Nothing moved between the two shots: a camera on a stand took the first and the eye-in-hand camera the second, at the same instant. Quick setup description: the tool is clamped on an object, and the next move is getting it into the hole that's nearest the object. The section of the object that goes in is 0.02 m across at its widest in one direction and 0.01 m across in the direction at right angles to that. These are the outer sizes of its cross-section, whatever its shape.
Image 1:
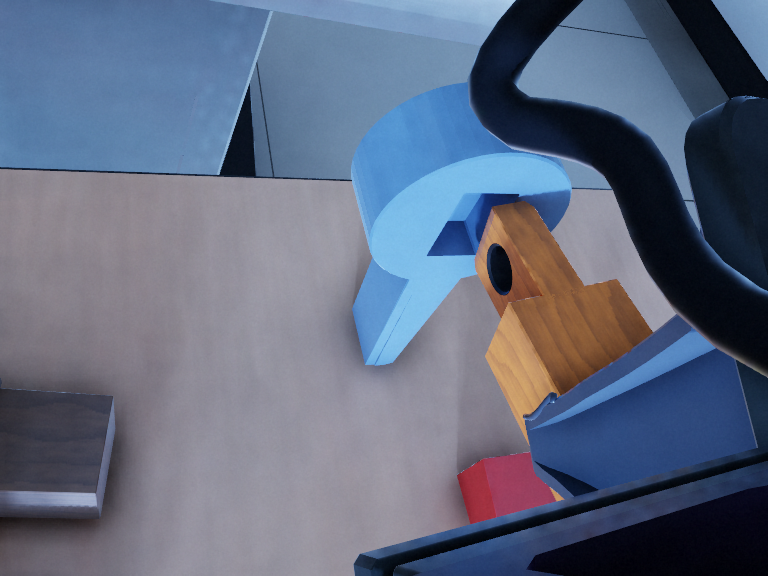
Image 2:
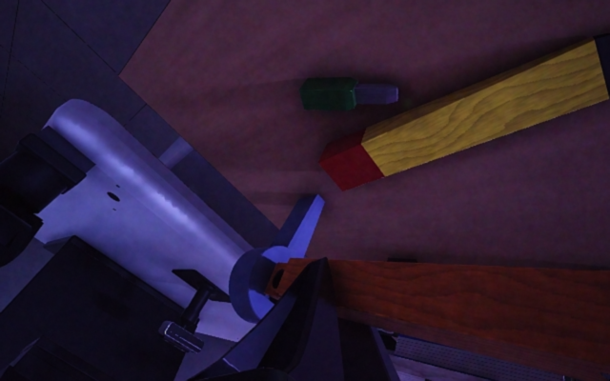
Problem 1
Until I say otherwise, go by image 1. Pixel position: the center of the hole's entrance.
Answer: (471, 226)
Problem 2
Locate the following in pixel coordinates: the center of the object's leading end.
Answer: (498, 230)
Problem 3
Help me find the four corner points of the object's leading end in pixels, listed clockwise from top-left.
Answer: (490, 204), (526, 198), (505, 253), (472, 260)
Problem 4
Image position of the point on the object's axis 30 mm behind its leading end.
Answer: (557, 332)
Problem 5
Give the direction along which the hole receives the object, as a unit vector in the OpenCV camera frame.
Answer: [-0.22, -0.85, 0.48]
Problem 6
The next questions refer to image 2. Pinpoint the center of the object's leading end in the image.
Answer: (275, 280)
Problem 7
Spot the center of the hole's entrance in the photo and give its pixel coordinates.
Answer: (280, 284)
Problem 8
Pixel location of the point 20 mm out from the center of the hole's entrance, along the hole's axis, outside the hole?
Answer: (302, 285)
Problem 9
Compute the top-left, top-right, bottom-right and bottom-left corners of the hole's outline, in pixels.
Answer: (281, 262), (295, 274), (280, 308), (264, 296)
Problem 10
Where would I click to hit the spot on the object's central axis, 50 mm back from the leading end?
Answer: (328, 288)
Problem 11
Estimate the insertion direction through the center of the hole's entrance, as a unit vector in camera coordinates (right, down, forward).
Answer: [-0.69, 0.20, 0.69]
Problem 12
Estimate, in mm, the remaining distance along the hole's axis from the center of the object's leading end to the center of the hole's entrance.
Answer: 2 mm
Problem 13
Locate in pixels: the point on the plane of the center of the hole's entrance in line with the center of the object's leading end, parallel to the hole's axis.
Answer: (273, 280)
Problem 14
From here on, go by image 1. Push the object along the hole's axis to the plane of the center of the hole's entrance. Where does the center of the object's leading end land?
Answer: (496, 224)
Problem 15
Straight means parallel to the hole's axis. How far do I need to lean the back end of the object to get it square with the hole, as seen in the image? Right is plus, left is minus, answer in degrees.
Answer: -8°
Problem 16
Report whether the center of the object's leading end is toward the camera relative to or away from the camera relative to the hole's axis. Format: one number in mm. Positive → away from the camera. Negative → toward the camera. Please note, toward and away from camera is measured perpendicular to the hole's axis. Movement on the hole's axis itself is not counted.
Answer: 3
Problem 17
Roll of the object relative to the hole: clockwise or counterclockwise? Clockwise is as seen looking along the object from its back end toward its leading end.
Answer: Counterclockwise
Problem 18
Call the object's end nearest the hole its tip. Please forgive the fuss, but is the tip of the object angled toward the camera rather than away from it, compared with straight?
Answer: No
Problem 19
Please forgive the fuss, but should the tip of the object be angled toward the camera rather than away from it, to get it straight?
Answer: Yes
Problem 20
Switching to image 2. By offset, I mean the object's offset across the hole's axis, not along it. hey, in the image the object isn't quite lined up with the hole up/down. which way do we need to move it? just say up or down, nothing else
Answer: down
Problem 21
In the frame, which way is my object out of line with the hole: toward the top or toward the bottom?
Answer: top
